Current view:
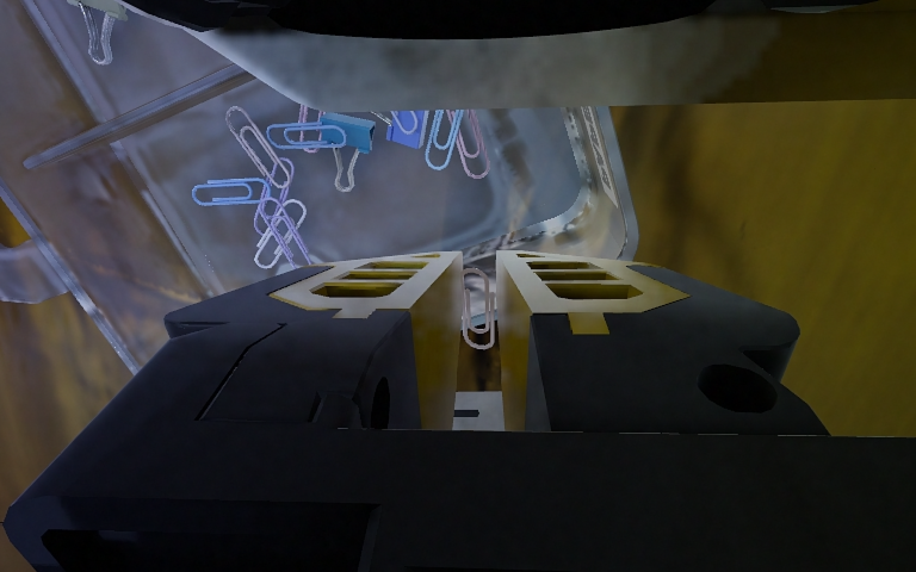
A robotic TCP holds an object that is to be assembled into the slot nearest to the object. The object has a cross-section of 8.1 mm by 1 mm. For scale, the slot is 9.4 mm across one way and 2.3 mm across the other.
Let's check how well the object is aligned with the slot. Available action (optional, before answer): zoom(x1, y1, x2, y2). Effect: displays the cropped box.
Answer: zoom(350, 250, 580, 480)
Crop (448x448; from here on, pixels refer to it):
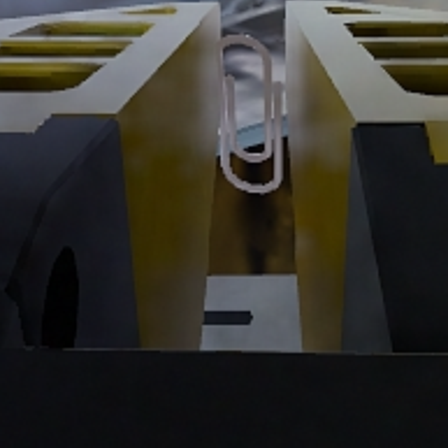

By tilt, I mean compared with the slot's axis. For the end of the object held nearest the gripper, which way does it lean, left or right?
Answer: right

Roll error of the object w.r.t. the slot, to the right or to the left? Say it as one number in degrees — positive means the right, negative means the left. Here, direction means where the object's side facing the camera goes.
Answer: -13

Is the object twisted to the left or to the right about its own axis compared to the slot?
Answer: Left

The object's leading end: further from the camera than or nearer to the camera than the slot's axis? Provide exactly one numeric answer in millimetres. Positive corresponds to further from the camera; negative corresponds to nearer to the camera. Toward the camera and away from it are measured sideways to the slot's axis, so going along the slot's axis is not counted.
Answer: 7.3

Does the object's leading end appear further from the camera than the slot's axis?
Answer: Yes

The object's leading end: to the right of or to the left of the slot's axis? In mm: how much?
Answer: 7.6 mm right

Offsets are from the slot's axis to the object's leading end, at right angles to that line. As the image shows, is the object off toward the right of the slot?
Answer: Yes

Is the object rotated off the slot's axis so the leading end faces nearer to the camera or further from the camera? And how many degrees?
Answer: 2 degrees further

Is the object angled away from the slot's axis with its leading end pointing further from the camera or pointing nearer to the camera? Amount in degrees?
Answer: 2 degrees further

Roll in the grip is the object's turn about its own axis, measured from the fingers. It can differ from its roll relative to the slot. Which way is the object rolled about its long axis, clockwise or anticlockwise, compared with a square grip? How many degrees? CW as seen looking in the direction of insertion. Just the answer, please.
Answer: 14 degrees clockwise

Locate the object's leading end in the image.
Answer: [252, 191]

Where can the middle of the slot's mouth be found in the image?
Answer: [219, 317]

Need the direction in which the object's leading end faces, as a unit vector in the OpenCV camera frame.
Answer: [0.05, 0.69, 0.72]

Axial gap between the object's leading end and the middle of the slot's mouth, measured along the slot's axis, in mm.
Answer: 17.0 mm

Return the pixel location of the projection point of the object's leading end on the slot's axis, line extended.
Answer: [203, 247]
